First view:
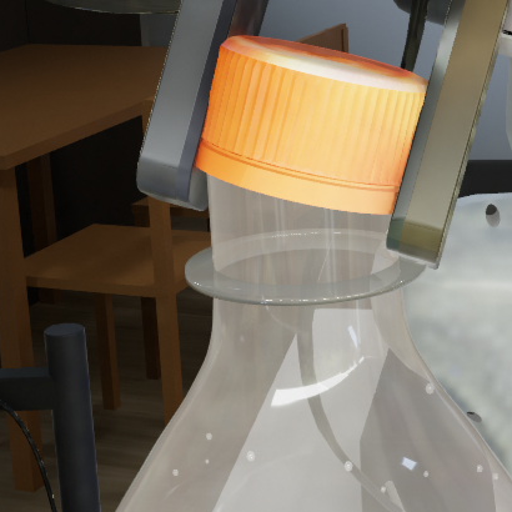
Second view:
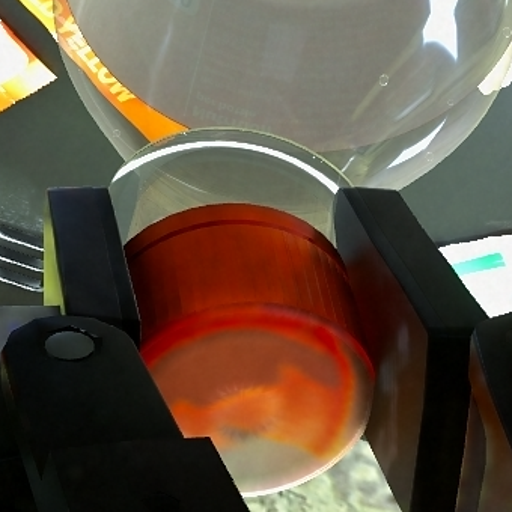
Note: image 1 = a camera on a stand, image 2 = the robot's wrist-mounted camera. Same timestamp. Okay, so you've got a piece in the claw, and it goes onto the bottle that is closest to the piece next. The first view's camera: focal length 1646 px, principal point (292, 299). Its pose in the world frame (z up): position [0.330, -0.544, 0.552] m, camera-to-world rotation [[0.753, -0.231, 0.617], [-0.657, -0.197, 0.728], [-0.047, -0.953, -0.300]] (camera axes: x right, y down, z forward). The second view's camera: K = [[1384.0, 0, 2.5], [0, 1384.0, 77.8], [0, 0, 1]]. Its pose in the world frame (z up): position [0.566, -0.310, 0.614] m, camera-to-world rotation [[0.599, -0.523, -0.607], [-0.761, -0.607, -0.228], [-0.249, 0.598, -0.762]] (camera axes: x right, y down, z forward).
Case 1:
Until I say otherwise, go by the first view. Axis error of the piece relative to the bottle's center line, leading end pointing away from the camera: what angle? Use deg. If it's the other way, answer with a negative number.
-3.5

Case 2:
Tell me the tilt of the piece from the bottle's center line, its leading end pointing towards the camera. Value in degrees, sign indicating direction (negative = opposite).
3.5

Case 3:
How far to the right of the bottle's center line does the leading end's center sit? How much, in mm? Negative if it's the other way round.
-0.2

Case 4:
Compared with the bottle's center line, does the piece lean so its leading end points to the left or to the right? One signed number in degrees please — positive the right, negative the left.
-15.0

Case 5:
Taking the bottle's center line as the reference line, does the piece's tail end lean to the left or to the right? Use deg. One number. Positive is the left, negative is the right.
-15.0

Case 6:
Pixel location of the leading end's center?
(301, 182)

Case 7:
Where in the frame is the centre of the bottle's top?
(305, 257)

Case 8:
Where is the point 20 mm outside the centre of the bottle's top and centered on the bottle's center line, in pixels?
(299, 111)

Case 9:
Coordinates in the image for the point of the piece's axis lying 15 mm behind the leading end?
(325, 72)

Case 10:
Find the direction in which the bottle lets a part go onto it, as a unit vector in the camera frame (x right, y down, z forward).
[0.05, 0.95, 0.30]

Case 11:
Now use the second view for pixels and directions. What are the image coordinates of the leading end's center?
(222, 304)

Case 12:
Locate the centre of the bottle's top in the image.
(234, 240)

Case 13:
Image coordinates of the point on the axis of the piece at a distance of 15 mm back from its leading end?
(240, 398)

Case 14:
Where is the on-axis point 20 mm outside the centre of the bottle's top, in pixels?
(212, 364)

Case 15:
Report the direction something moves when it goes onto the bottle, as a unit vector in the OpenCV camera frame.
[0.25, -0.60, 0.76]

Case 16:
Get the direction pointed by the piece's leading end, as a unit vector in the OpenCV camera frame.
[0.01, -0.53, 0.85]

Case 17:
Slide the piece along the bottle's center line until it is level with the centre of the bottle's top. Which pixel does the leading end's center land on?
(233, 242)

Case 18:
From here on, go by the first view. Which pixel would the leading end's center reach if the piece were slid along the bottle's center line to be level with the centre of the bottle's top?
(304, 258)
